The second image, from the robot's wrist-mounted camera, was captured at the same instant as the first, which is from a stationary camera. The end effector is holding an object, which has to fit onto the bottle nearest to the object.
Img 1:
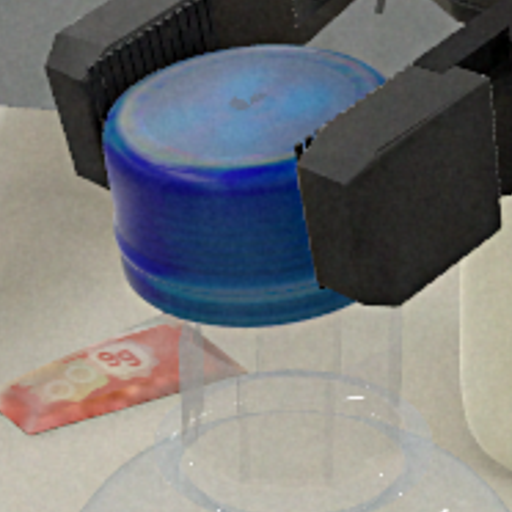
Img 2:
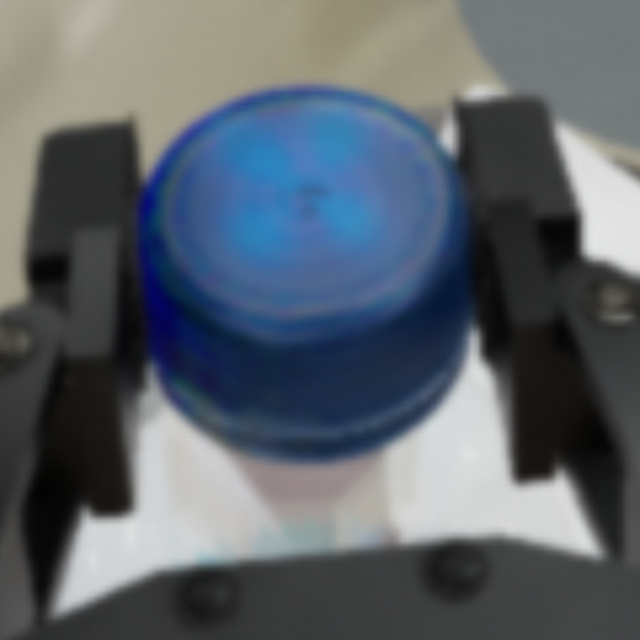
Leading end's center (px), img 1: (266, 248)
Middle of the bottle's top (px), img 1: (291, 325)
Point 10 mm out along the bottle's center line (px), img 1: (291, 244)
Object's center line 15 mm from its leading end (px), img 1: (251, 123)
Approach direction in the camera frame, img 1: [0.01, 0.83, 0.55]
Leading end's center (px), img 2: (309, 322)
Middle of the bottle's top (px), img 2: (291, 393)
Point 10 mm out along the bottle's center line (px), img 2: (289, 337)
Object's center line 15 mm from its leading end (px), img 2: (304, 214)
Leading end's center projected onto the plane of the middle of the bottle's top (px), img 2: (311, 375)
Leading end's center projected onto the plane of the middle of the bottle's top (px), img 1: (267, 324)

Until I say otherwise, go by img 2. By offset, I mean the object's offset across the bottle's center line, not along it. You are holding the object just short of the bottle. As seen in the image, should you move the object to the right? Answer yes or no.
No

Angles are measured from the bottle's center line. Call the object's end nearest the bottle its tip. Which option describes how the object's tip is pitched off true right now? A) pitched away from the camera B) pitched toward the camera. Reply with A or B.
B

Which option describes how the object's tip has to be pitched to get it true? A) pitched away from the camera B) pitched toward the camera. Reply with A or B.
A

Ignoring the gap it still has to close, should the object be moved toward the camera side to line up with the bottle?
Yes

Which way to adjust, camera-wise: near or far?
Near.

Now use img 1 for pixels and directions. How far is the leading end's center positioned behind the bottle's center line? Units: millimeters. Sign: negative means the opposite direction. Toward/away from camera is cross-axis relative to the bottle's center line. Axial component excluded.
+0.3
